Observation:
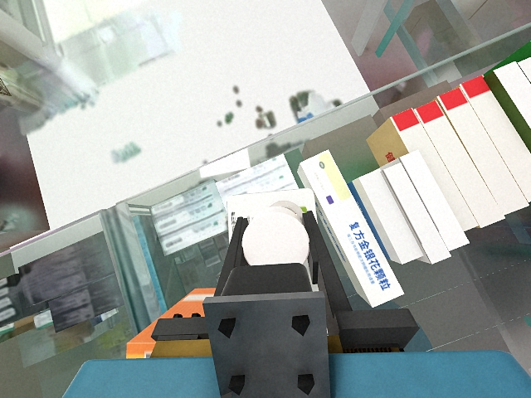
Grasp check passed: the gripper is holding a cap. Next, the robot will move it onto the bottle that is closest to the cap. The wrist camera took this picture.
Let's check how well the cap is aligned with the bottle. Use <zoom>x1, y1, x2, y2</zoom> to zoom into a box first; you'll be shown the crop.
<zoom>240, 190, 340, 290</zoom>
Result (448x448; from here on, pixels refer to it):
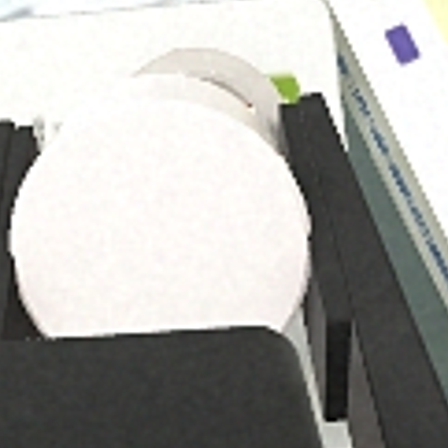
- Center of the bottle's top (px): (199, 139)

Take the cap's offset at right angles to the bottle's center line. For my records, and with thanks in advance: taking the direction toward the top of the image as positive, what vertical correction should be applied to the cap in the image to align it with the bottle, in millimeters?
+8.9 mm

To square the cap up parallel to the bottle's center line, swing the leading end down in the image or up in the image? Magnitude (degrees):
Down, 11°
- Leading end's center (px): (162, 195)
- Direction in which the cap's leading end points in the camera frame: [0.08, -0.09, 0.99]
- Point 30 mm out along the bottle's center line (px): (202, 141)
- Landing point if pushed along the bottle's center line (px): (165, 187)
